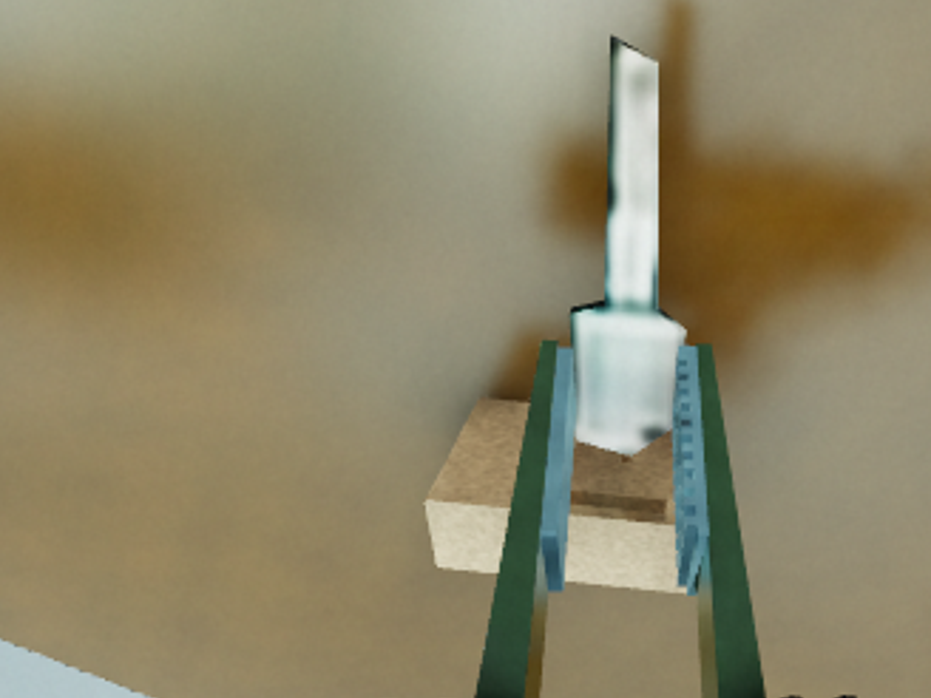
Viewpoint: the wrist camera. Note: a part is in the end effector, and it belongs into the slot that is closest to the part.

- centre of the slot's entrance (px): (615, 501)
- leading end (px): (624, 451)
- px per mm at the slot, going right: 3.9
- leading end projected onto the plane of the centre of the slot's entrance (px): (623, 502)

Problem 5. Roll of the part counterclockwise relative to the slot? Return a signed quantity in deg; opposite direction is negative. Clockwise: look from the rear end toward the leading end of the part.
3

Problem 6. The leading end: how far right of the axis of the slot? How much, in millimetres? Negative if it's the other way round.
2

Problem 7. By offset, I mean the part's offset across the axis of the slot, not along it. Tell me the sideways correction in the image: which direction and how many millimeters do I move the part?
Left, 2 mm

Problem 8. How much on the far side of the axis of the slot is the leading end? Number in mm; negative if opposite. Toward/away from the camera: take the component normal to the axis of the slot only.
0

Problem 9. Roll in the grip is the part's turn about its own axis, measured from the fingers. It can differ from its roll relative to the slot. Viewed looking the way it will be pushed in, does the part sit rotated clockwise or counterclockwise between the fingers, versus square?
clockwise

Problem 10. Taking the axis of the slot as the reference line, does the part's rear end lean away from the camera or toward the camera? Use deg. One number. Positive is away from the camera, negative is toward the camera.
0
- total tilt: 0°
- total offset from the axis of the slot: 2 mm
